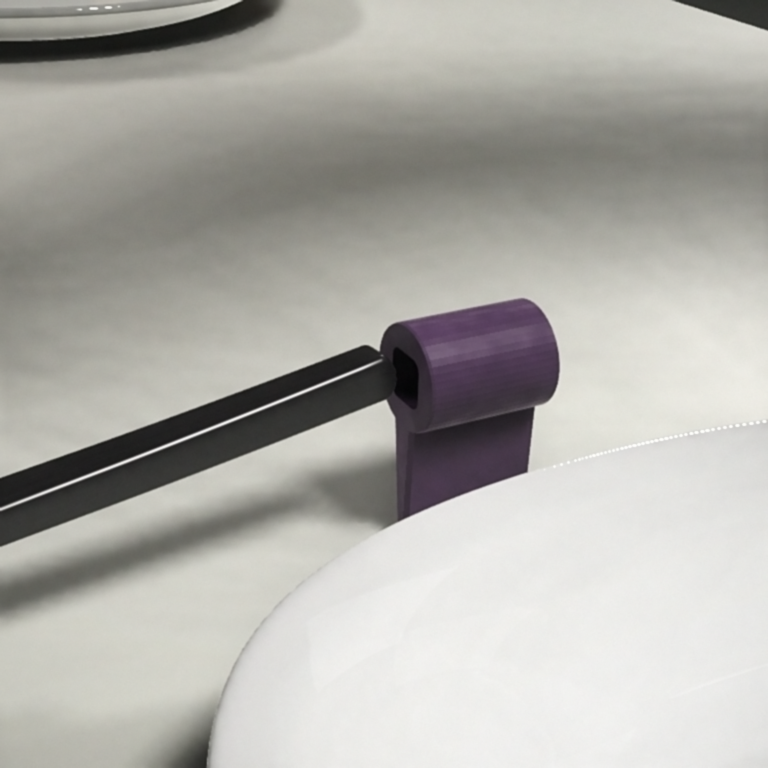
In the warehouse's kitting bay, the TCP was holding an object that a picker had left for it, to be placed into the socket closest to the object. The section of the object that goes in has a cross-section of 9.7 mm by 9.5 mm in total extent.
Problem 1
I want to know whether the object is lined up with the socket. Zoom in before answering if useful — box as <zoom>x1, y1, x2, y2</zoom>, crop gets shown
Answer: <zoom>230, 210, 510, 490</zoom>
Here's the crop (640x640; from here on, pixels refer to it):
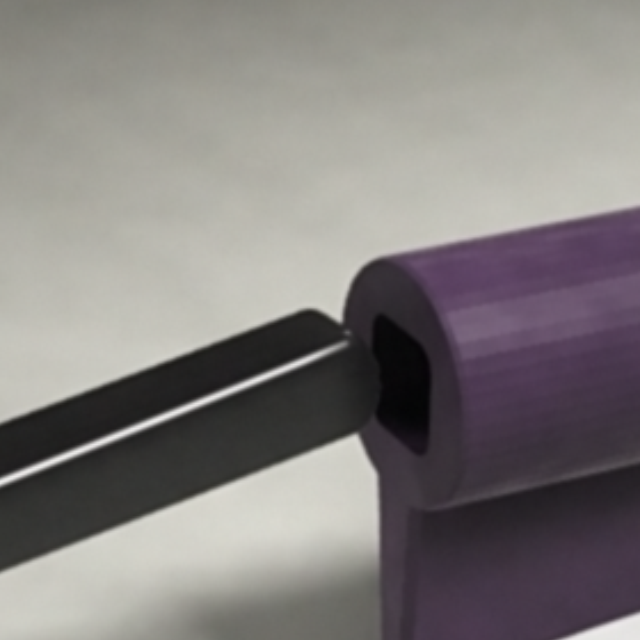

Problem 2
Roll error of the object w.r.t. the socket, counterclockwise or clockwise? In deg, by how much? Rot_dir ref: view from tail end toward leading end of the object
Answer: 2° counterclockwise

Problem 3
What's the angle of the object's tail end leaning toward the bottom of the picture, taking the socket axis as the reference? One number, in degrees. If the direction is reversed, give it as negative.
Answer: 8

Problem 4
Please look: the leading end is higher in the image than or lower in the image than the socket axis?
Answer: Higher

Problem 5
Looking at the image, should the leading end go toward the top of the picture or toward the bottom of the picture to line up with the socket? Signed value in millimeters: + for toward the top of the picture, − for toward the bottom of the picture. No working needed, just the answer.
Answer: -2.8

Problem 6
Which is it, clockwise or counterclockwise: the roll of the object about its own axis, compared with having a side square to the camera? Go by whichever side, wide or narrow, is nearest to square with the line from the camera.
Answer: Clockwise
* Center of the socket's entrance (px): [400, 384]
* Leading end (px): [359, 360]
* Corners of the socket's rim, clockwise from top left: [372, 304], [432, 352], [428, 466], [369, 416]
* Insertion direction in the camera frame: [0.88, -0.19, 0.43]
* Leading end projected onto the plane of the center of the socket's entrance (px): [394, 352]
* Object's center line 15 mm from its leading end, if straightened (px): [201, 393]
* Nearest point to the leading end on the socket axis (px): [365, 392]
